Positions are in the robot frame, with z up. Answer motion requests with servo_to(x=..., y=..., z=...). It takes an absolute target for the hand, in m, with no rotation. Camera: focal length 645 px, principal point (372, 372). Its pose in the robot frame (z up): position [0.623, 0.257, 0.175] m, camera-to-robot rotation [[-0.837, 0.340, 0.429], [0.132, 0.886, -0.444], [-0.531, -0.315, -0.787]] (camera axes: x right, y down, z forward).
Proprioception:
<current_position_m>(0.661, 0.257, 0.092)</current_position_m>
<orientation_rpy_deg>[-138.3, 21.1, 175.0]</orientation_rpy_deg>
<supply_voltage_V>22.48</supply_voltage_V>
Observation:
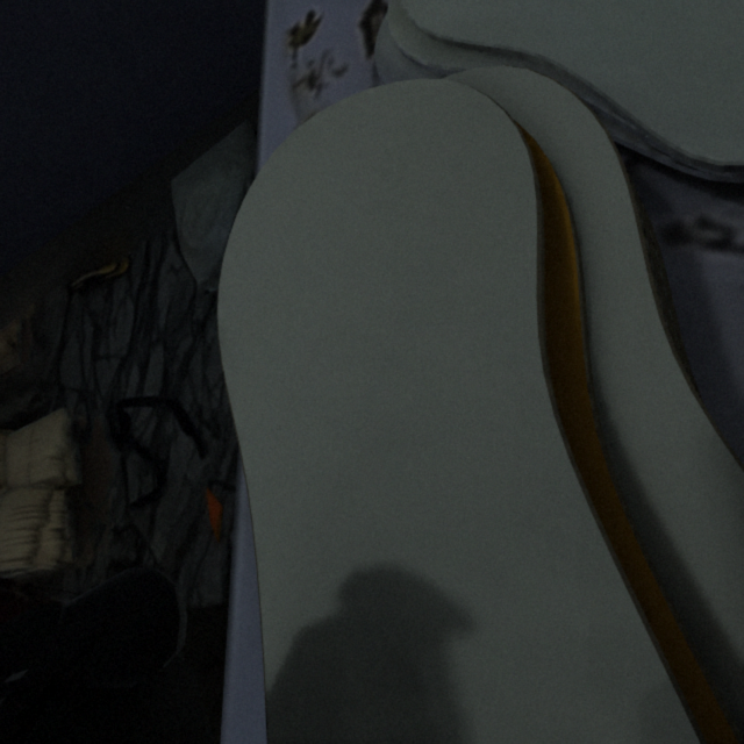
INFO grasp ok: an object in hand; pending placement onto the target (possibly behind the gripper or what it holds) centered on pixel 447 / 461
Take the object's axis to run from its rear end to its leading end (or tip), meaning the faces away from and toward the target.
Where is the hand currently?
(0.661, 0.257, 0.092)
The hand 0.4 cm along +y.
servo_to(x=0.661, y=0.261, z=0.092)
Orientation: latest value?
[-138.3, 21.1, 175.0]
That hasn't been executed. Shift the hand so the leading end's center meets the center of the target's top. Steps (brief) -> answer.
Now at (0.661, 0.257, 0.092)
Move by (-0.002, 0.005, -0.020)
x: 0.661 - 0.002 = 0.659
y: 0.257 + 0.005 = 0.262
z: 0.092 - 0.020 = 0.072
Answer: servo_to(x=0.659, y=0.262, z=0.072)
